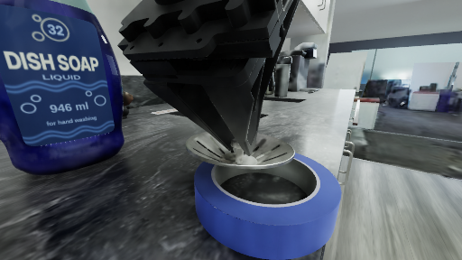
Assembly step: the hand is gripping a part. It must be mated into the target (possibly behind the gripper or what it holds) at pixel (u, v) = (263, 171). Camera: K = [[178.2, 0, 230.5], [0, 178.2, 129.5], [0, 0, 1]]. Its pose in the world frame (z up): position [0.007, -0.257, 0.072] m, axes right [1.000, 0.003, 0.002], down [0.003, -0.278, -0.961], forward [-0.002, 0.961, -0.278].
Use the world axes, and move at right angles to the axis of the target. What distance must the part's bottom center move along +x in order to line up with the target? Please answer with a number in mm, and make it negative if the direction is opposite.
19.5
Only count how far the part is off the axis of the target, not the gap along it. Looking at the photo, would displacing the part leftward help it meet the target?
No
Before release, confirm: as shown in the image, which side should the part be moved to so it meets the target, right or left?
Right
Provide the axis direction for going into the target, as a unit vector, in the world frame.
[0.00, 0.00, -1.00]
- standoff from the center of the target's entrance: 5.0 mm
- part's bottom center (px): (238, 162)
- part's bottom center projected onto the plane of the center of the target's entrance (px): (238, 167)
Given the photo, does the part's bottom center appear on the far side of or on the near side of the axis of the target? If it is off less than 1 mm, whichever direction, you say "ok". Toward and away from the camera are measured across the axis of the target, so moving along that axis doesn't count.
far side
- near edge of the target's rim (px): (266, 204)
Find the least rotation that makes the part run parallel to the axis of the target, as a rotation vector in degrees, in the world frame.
[2, -4, 0]
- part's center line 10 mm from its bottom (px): (239, 150)
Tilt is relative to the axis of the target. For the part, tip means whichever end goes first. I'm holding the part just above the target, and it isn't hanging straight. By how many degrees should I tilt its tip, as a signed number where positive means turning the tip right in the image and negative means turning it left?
3.3°
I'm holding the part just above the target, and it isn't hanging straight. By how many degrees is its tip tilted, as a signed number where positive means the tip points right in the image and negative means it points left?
-3.3°
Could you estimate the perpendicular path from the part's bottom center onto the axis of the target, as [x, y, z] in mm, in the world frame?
[19.5, -5.7, 0.0]
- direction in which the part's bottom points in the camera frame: [-0.06, 0.97, 0.24]
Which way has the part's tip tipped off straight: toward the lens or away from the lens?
Toward the lens, by 2.5°.
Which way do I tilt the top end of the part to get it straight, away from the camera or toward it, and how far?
Toward the camera, 2.5 degrees
